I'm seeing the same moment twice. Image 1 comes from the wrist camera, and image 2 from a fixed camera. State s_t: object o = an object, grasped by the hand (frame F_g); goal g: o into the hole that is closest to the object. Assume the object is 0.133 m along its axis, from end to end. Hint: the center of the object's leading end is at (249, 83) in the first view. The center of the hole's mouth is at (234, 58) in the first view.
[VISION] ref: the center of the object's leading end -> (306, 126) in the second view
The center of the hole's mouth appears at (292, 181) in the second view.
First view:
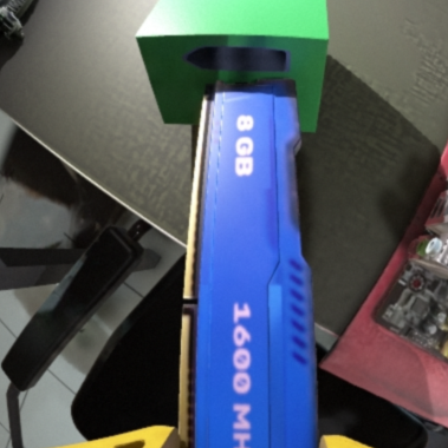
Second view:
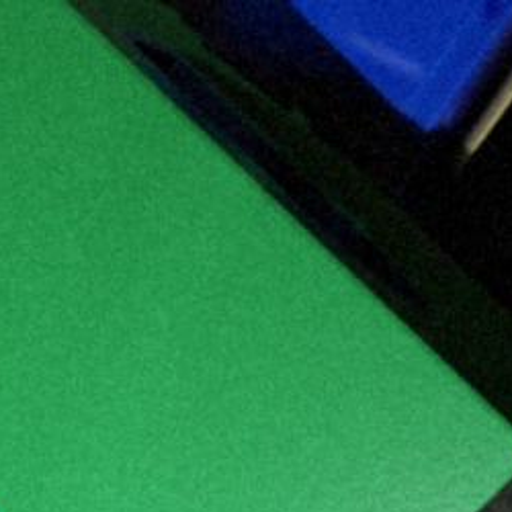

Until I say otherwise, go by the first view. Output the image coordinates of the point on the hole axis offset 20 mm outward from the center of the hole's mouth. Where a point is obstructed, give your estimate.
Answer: (224, 95)
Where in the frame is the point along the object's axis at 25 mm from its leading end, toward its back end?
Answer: (248, 135)
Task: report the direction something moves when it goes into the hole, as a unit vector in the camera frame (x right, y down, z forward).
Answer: [0.11, -0.85, 0.52]
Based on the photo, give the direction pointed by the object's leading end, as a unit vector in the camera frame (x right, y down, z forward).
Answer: [-0.01, -0.87, 0.49]
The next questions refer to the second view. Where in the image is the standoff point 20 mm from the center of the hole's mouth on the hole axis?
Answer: (420, 31)
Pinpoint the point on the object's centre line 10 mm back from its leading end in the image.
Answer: (357, 50)
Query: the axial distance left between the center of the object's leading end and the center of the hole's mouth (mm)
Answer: 4
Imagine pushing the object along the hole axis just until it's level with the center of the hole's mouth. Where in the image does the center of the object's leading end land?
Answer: (284, 151)
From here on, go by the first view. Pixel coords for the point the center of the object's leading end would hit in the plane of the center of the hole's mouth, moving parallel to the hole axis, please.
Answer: (250, 76)
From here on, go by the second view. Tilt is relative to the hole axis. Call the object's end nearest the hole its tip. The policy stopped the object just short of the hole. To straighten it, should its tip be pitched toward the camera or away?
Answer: Its tip should be pitched away from the camera.
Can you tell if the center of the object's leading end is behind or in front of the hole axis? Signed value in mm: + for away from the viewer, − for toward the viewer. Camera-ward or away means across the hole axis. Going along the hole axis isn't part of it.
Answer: 10
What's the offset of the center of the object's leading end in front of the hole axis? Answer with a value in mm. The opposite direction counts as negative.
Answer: -10
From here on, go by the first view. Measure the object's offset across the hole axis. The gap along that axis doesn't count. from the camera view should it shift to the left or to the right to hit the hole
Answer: to the left
